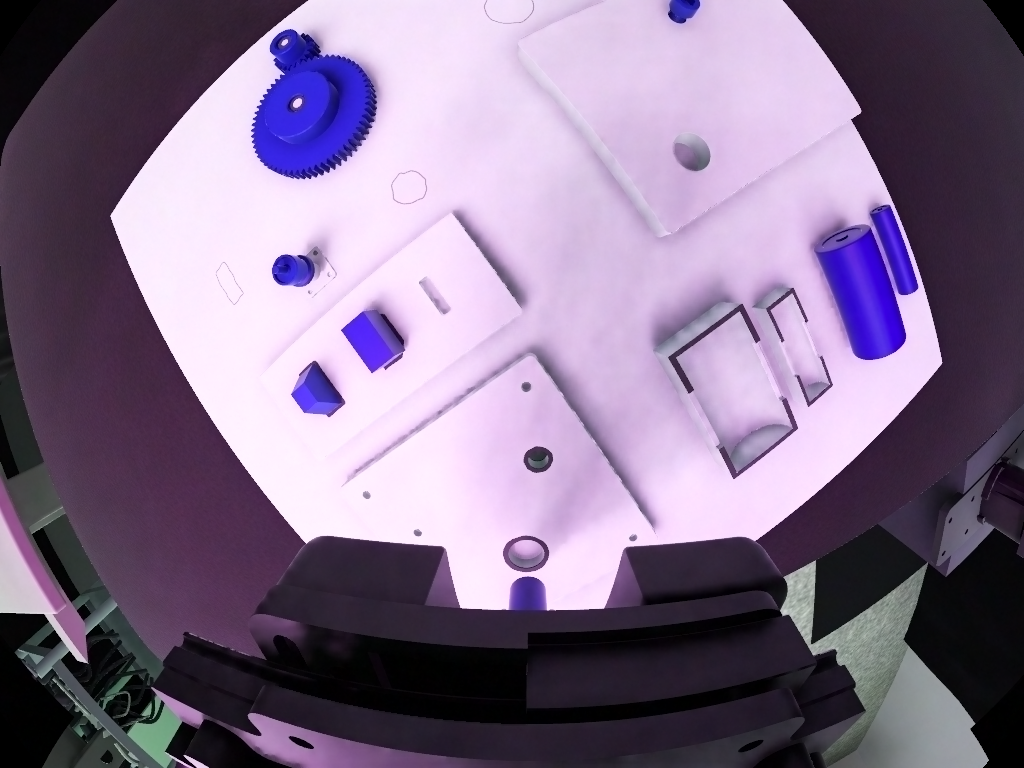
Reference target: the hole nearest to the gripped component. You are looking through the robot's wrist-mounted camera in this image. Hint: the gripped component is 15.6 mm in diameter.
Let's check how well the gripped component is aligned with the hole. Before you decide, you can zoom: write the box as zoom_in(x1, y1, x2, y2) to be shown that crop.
zoom_in(470, 500, 590, 620)
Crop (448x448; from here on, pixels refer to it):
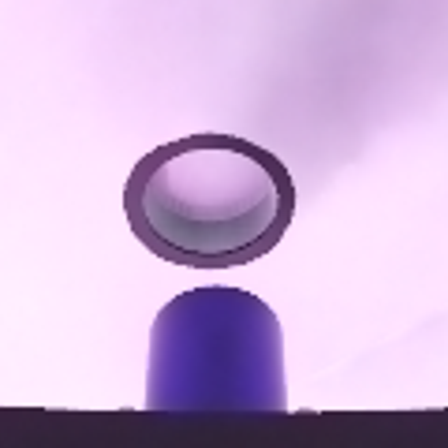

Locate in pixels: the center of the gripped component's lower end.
(216, 338)

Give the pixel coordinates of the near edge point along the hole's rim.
(209, 148)

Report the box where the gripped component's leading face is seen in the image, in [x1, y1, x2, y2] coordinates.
[148, 282, 283, 391]

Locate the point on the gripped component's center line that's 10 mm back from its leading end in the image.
(215, 385)

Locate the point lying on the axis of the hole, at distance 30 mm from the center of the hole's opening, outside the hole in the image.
(213, 355)

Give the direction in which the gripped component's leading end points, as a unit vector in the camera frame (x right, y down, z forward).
[0.04, -0.09, 1.00]

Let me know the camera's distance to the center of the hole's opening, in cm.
20.4 cm

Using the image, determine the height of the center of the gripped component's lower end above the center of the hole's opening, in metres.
0.0227 m

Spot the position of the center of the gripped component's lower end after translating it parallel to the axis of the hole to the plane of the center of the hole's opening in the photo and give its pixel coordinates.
(213, 226)

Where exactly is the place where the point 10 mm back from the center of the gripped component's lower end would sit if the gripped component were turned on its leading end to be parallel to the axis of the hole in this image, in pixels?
(217, 394)

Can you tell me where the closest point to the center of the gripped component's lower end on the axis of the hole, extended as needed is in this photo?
(212, 315)

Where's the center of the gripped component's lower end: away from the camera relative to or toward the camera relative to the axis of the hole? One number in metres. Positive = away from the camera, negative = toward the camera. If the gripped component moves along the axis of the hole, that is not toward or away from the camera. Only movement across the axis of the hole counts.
0.0036

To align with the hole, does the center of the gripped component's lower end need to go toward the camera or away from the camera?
Toward

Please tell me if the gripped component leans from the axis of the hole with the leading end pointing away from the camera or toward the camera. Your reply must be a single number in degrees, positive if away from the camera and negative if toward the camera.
7.1

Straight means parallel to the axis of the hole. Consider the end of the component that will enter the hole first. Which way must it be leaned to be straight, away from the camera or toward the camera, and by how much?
Toward the camera, 7.1°

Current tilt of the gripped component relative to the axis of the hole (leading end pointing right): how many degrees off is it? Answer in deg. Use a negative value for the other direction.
0.7

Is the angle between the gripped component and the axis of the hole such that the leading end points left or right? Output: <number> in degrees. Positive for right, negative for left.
0.7
